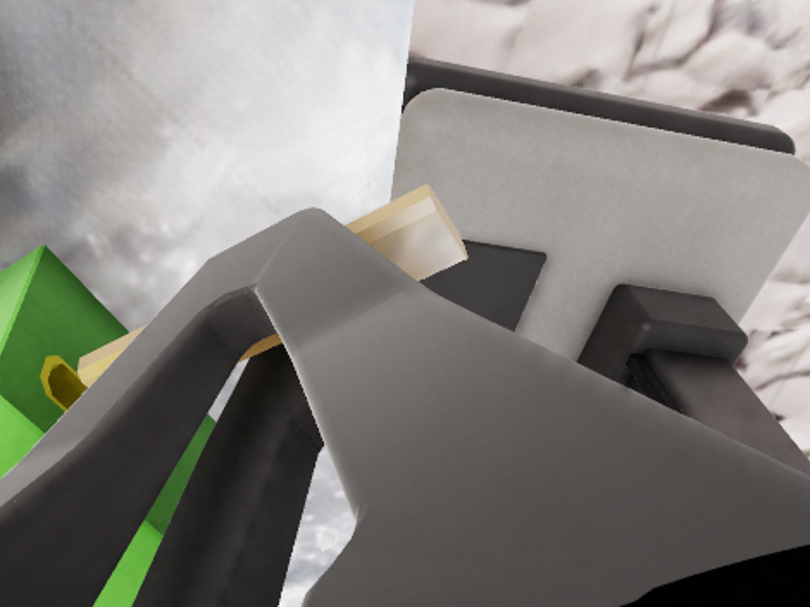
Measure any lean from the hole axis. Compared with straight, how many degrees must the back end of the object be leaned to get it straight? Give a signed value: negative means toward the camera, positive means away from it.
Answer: +5°

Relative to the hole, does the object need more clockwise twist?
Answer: Yes.

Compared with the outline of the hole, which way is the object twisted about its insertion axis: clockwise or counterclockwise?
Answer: It's twisted counterclockwise.

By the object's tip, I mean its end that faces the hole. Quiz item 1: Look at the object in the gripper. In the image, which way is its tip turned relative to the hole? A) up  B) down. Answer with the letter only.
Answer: A

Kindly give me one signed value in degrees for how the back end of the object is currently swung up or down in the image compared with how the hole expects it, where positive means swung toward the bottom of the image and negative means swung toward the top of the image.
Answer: +4°

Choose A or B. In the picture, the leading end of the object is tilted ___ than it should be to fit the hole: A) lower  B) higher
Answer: B
